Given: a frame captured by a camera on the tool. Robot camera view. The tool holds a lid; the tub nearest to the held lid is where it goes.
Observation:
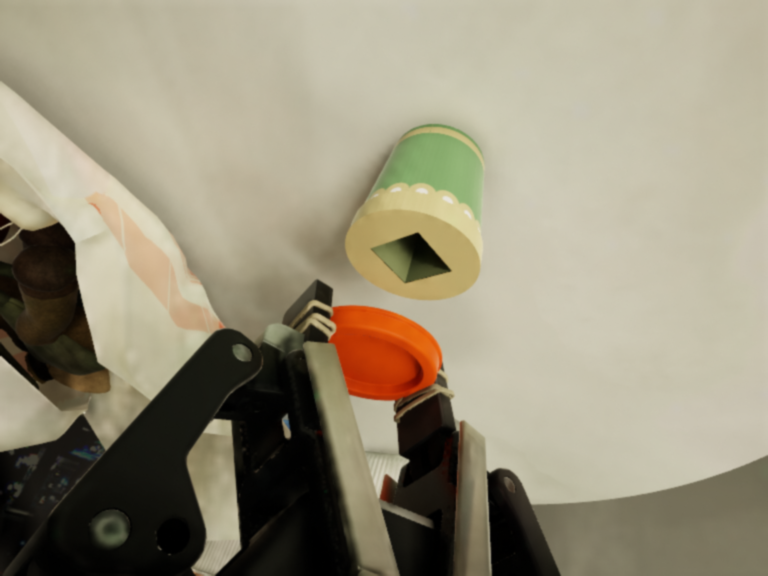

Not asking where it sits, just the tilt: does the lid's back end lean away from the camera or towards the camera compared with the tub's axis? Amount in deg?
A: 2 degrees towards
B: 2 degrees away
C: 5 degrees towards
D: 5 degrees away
C
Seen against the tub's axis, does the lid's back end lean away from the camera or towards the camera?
Towards
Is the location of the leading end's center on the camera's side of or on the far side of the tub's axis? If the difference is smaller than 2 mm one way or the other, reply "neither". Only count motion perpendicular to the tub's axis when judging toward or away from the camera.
Far side
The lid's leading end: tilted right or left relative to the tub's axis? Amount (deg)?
4 degrees left
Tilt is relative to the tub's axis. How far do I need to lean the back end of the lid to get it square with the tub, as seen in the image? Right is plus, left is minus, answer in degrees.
-4°
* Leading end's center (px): (370, 349)
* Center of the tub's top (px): (410, 259)
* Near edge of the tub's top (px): (425, 213)
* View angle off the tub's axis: 52 degrees
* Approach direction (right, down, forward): [0.25, -0.79, 0.56]
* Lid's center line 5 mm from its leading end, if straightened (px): (366, 362)
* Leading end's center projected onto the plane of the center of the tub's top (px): (385, 299)
